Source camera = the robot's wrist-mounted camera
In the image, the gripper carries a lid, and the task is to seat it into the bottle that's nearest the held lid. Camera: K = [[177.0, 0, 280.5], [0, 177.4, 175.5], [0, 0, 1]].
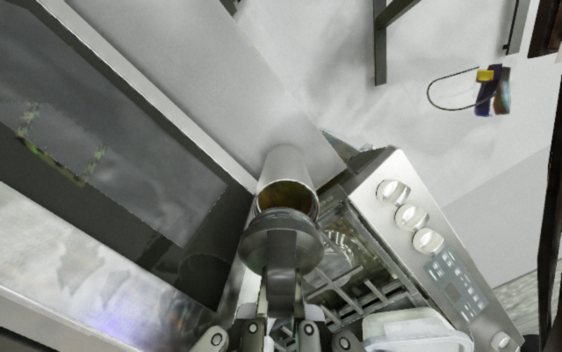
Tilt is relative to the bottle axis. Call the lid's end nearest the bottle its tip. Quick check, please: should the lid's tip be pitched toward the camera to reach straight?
No

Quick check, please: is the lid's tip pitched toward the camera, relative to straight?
Yes

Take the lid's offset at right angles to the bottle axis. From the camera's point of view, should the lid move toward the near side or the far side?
Toward the near side.

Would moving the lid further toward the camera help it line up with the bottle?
Yes

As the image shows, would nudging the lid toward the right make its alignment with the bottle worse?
No

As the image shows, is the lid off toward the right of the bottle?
No
